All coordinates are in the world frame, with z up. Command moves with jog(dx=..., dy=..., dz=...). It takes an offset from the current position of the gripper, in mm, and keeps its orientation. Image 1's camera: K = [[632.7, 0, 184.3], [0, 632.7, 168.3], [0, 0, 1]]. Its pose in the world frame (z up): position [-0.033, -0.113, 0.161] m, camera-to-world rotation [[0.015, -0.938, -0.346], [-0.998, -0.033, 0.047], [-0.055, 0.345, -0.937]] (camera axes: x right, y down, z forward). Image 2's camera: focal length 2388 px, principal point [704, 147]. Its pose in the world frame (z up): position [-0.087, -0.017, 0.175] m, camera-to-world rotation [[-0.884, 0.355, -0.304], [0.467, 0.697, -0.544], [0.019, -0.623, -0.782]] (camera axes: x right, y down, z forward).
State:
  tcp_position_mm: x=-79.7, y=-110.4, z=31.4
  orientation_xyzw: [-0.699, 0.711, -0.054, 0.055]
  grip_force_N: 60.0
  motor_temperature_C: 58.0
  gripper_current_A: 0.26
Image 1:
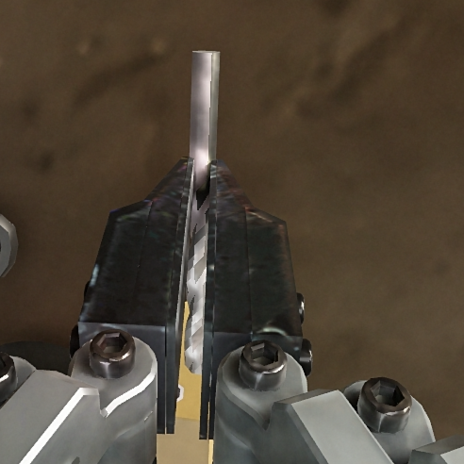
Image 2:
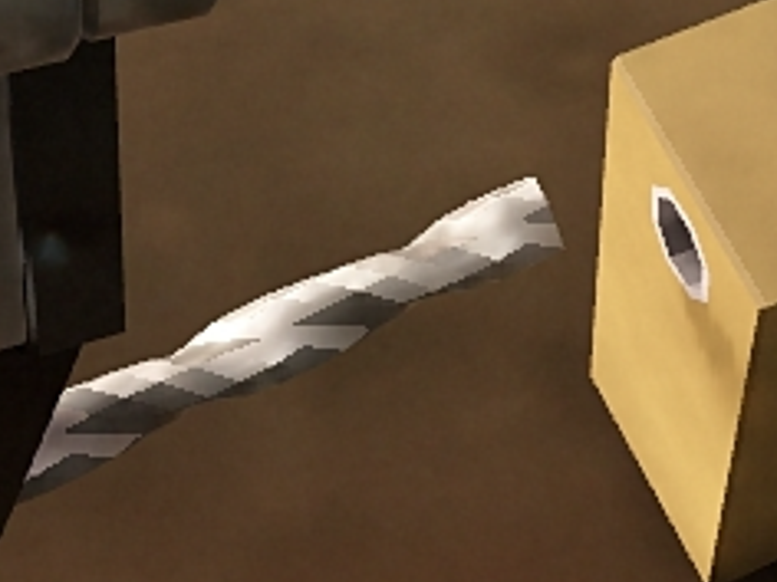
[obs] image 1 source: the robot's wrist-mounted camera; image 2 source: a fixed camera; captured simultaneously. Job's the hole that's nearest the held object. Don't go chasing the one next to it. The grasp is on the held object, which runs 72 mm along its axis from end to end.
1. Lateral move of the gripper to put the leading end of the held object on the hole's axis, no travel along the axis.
jog(dx=0.0, dy=6.9, dz=0.4)

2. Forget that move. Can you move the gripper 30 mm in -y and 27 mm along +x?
jog(dx=27.0, dy=-30.0, dz=0.0)
